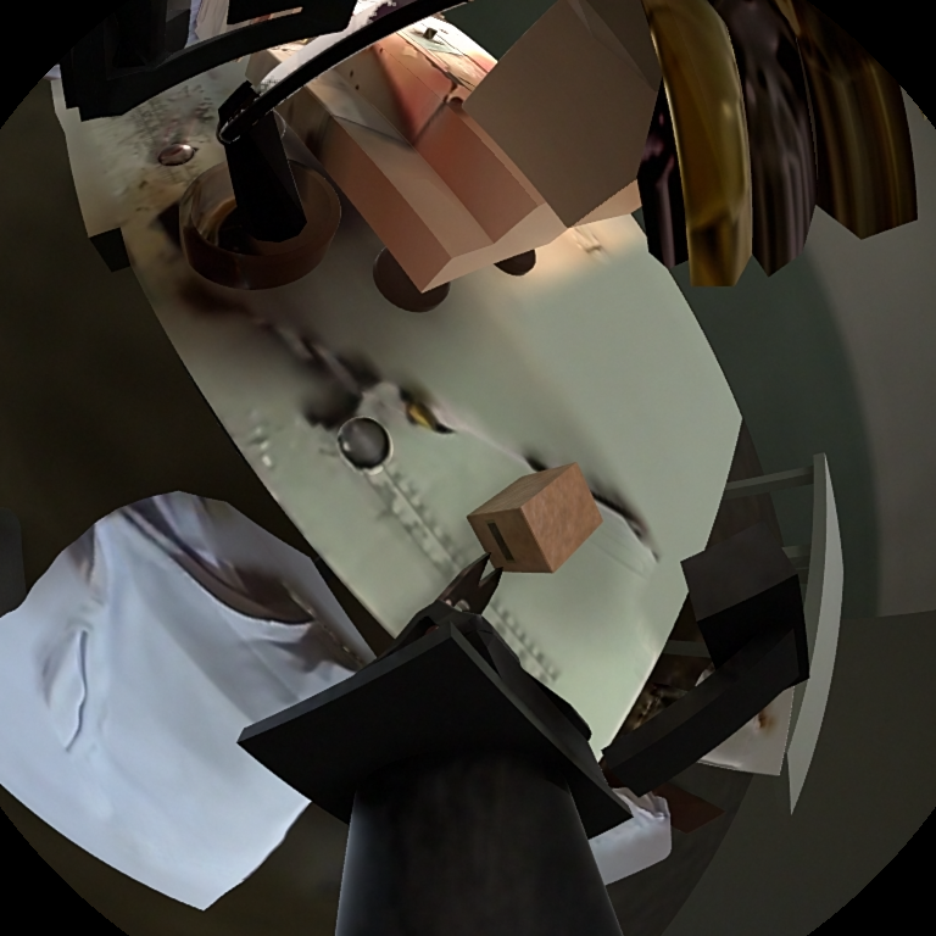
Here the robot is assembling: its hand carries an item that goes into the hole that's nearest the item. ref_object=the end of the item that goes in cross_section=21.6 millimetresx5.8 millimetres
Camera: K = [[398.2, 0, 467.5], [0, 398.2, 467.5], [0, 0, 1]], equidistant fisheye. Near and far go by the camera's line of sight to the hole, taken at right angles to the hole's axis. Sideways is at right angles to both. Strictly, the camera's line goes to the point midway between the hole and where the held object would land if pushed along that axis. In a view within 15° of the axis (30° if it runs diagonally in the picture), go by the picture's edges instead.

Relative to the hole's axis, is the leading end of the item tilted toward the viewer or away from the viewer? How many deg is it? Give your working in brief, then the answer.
Leading end at (494,559)
30 mm back along its center line: (463,600)
If it were straight, that would be at (454,593)
The difference has a component of 1.3 px toward the viewer
At about 0.77 px/mm, that's 1.3 / 0.77 = 1.7 mm
Its rear end leans asin(1.7 / 30) = 3° that way, so its leading end points away from the viewer
=> 3° away
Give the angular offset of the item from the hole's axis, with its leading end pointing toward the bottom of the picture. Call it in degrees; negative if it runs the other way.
-12
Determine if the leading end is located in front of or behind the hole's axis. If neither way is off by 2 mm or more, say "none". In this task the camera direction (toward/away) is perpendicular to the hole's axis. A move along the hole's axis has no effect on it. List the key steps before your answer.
Leading end at (494,559), hole at (500,541)
Gap along the axis ≈ 2.8 mm
Pushed straight in, it lands at (498,557)
Its miss has a component of 11.6 px away from the viewer
Scale that way ≈ 0.98 px/mm
Offset = 11.6 / 0.98 = 11.8 mm
=> Behind
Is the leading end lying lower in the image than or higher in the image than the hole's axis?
Lower
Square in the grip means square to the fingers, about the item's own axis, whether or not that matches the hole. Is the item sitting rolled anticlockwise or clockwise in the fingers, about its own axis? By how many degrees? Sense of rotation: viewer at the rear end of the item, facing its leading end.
2° anticlockwise
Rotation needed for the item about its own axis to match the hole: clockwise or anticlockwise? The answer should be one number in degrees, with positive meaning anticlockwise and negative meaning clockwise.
-3
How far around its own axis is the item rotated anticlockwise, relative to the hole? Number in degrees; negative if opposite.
3
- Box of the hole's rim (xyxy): [486, 522, 514, 560]
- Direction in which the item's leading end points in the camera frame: [0.54, -0.55, 0.64]
